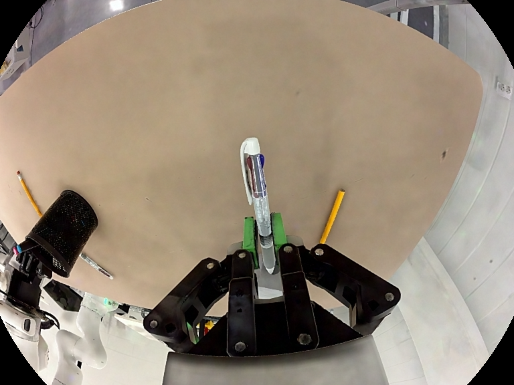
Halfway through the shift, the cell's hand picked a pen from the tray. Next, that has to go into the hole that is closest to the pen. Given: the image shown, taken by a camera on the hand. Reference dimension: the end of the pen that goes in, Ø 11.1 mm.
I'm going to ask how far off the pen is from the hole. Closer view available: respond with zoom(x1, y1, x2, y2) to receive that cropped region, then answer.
zoom(230, 230, 330, 330)
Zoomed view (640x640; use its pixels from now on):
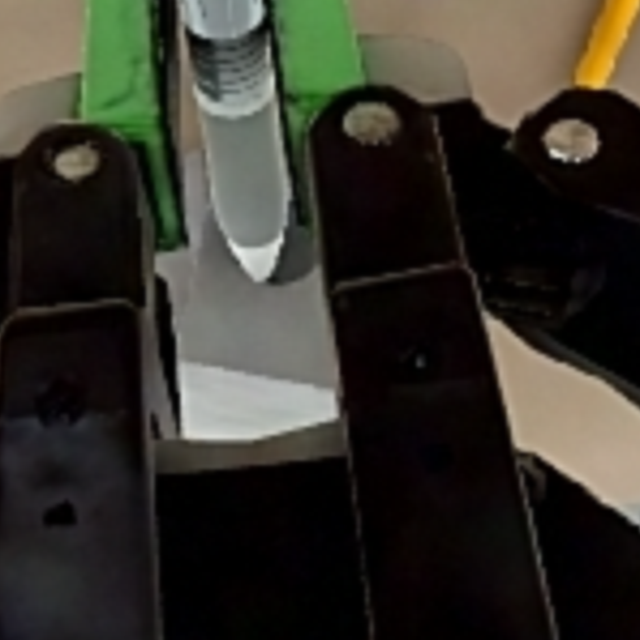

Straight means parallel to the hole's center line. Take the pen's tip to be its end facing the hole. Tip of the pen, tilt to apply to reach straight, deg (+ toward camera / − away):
-8°

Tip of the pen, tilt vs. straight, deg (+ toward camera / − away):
8°

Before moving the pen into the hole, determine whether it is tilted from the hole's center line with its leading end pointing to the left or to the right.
right

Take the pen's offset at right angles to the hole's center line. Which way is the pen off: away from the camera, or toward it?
toward

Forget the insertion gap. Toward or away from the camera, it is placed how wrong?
Too much toward the camera

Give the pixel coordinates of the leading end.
(260, 272)

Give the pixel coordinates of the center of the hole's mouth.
(277, 240)

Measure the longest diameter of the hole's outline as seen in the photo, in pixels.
95 px

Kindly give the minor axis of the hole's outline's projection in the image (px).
86 px

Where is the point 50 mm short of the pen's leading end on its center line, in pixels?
(234, 88)

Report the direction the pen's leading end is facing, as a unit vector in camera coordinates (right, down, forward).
[0.12, 0.80, 0.59]

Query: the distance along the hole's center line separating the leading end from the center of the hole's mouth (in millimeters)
2.4 mm

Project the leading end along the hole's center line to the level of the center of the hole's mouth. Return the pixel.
(259, 277)

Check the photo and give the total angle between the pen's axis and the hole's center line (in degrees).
15°
